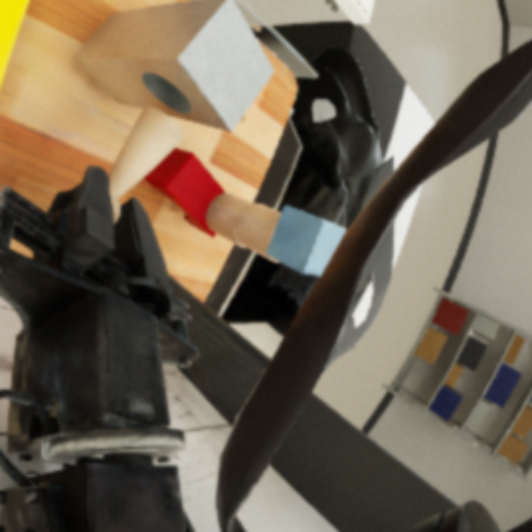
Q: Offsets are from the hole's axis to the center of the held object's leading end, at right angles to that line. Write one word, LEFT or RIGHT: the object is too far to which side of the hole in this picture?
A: RIGHT
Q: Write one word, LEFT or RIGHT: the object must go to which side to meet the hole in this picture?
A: LEFT
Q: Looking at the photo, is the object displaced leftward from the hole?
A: No
